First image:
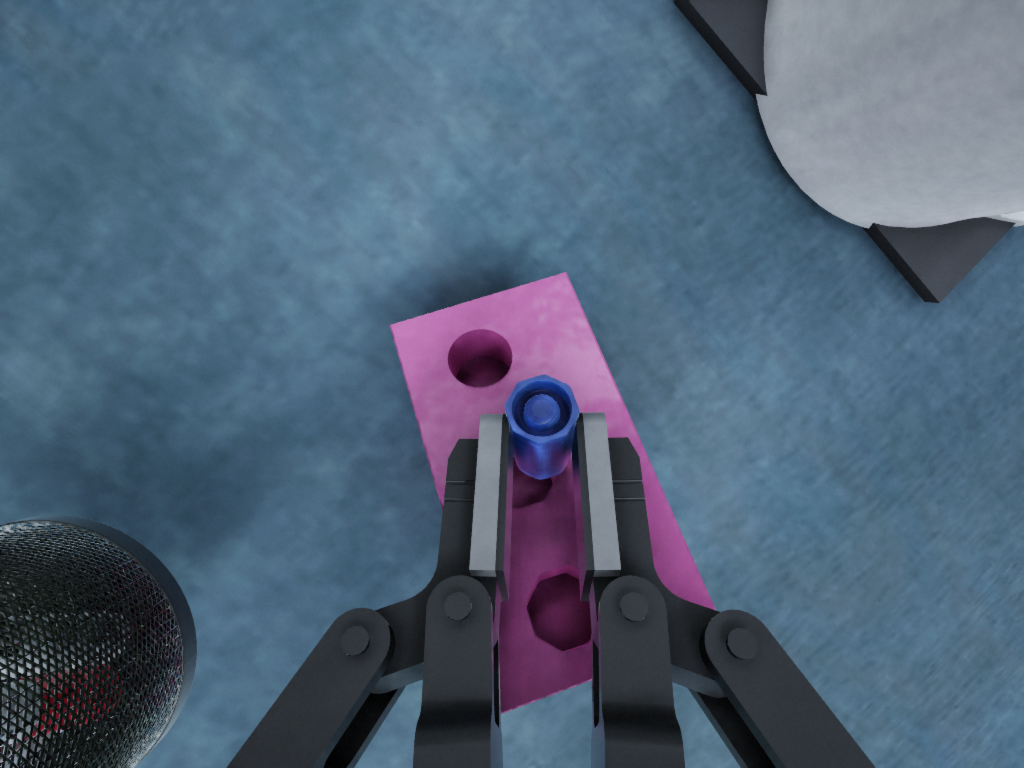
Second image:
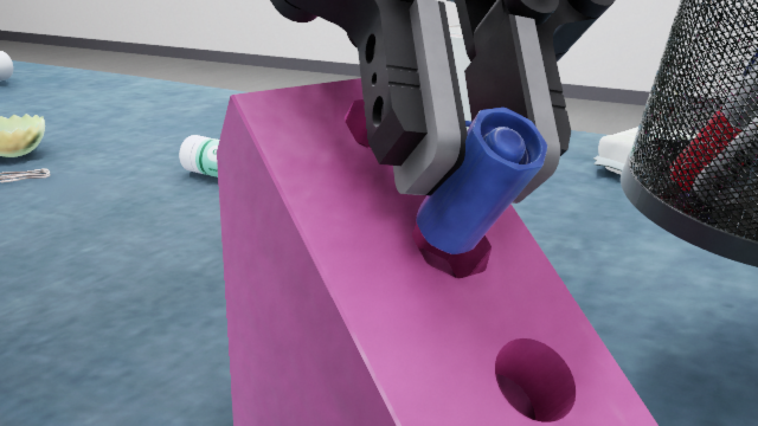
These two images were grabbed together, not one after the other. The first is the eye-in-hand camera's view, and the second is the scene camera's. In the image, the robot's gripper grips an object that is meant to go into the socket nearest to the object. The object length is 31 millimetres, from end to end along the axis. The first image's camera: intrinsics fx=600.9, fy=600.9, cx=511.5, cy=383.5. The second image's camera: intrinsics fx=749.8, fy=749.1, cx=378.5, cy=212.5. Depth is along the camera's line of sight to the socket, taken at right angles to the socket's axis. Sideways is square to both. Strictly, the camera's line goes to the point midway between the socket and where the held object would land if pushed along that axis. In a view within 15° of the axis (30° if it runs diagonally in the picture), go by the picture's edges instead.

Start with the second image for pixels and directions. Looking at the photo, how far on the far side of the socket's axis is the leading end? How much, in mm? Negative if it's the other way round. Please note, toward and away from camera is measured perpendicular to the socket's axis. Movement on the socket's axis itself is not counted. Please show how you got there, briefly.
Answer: The second image: leading end at [447, 226], socket at [452, 241]
The first image: leading end at [541, 451], socket at [519, 471]
Let g be the gap along the axis, d the offset away from the second image's camera, and s the offset to the right in the second image
s ≈ -3.0 mm
In the second image it looks 2.2 mm out along the axis: 0.68 g + 0.74 d + 0.01 s = 2.2
In the first image it looks 4.7 mm out along the axis: 0.27 g - 0.69 d + 0.68 s = 4.7
Solving: g = 9.8 mm, d = -6.0 mm
Answer: -6.0
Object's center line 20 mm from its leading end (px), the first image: [541, 425]
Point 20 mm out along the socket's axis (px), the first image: [517, 449]
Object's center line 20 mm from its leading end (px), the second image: [486, 172]
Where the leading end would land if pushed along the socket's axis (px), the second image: [431, 249]
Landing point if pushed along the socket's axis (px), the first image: [541, 462]
